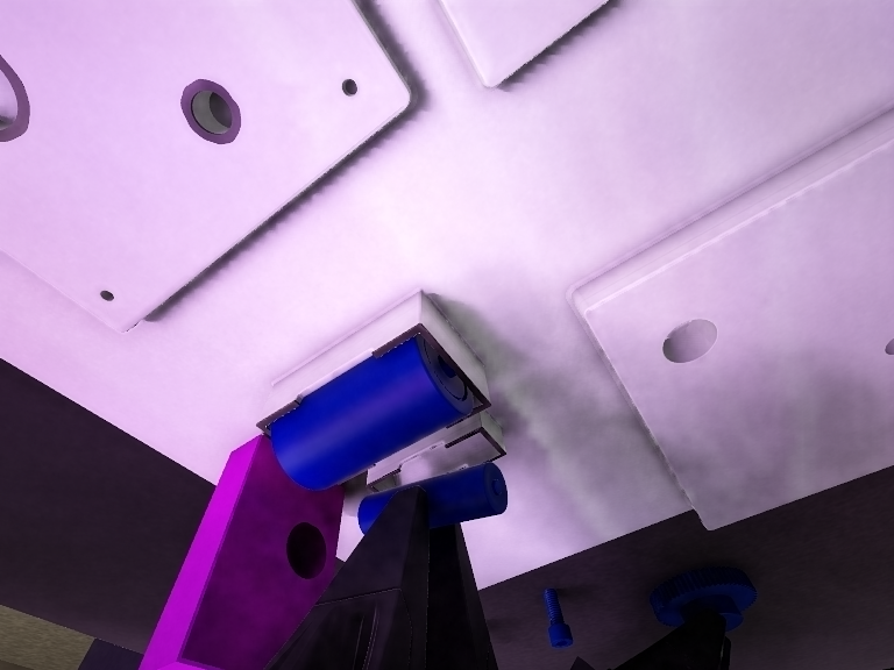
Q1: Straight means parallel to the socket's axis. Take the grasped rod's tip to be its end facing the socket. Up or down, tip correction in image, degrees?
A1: Down 9°
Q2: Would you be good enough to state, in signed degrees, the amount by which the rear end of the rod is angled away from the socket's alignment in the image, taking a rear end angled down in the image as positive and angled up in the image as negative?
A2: +9°
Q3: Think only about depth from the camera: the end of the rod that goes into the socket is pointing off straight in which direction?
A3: Away from the camera
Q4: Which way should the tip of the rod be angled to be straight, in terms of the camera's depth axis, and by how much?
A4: Toward the camera, 8°
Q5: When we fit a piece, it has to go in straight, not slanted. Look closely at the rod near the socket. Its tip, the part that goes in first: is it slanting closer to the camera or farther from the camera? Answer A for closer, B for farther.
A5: B
